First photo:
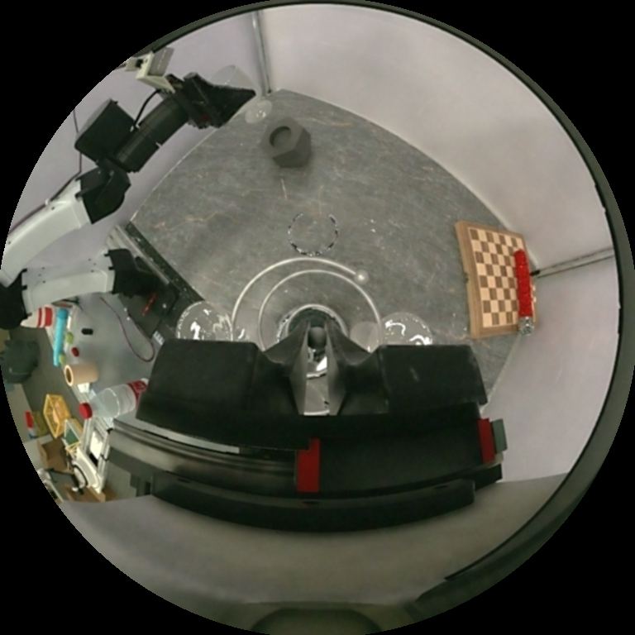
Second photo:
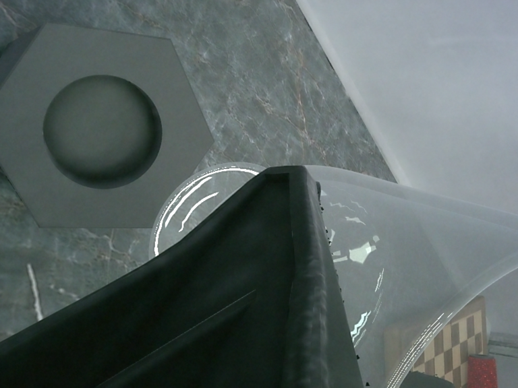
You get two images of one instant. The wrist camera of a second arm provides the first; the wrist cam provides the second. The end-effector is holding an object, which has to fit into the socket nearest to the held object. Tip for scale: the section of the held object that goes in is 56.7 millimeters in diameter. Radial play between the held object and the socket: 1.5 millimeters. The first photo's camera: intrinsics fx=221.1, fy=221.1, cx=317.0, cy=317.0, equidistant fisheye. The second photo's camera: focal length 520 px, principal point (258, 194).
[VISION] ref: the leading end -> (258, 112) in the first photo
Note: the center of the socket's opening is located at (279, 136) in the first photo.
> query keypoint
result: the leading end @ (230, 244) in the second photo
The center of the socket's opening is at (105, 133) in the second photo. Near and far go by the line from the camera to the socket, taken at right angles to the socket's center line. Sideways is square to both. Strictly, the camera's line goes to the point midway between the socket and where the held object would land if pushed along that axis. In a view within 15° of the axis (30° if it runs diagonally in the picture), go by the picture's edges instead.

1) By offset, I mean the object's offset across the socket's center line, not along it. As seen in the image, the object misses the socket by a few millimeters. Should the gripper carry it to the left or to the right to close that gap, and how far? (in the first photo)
To the left, 15.4 mm
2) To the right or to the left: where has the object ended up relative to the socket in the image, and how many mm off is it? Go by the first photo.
To the right, 15.4 mm
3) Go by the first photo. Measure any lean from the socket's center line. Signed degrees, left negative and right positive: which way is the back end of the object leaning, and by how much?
+5°
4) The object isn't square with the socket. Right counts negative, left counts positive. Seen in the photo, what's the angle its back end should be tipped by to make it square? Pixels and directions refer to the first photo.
5°
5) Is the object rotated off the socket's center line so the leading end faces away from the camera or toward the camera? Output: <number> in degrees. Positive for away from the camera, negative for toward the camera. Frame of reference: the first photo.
-2
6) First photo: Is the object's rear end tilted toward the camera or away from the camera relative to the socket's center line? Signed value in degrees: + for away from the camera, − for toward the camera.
2
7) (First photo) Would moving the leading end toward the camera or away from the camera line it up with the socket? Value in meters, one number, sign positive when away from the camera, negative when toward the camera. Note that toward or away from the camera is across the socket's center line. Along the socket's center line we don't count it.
0.0288
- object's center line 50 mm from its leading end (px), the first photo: (242, 98)
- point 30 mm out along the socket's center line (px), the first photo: (272, 131)
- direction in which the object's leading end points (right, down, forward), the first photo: [0.34, -0.19, 0.92]
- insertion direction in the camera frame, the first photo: [0.38, -0.27, 0.89]
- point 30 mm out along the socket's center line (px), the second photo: (112, 143)
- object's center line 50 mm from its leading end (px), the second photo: (306, 299)
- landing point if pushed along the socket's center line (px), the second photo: (157, 165)
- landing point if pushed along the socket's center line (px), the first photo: (291, 137)
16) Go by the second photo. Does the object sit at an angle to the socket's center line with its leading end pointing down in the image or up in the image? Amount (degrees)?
down, 4°
